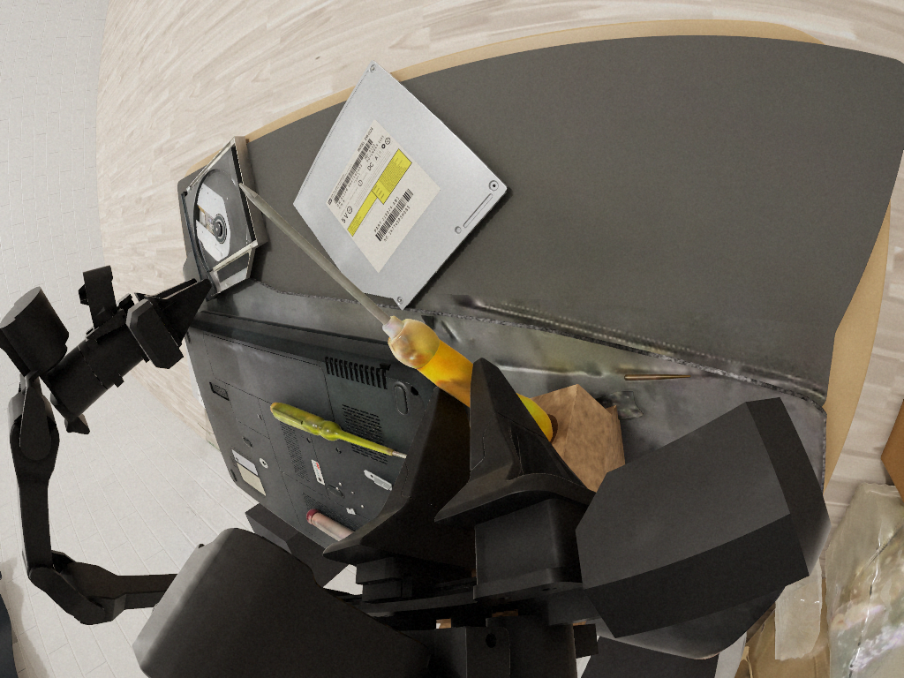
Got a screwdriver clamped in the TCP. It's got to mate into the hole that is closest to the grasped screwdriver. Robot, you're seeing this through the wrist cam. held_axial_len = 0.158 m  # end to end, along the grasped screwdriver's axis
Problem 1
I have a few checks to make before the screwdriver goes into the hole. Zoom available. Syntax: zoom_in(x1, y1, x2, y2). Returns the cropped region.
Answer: zoom_in(370, 320, 580, 530)
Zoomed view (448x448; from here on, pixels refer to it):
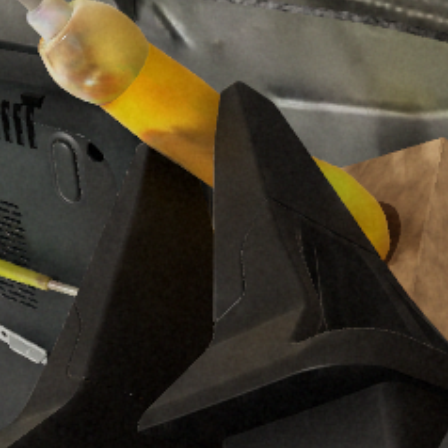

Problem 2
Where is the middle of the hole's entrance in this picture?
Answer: (358, 246)

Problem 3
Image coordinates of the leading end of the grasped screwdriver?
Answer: (368, 254)

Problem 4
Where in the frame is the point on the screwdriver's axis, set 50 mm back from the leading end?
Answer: (195, 121)

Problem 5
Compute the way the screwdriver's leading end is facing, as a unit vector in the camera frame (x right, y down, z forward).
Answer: [0.73, 0.59, 0.35]

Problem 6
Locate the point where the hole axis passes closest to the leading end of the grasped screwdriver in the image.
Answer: (352, 242)

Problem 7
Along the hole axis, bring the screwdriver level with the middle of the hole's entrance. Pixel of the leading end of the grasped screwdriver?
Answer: (374, 258)

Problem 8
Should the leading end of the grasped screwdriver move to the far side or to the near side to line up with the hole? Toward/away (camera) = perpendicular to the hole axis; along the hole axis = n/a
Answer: far side

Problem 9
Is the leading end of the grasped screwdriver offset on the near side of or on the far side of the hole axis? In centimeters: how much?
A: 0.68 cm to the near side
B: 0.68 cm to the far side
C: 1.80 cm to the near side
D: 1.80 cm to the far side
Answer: A

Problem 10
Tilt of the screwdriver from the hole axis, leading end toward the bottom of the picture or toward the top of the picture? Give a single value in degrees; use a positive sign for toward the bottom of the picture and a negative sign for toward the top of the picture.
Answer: +1

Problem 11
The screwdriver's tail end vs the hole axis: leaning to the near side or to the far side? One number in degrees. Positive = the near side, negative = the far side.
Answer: 0
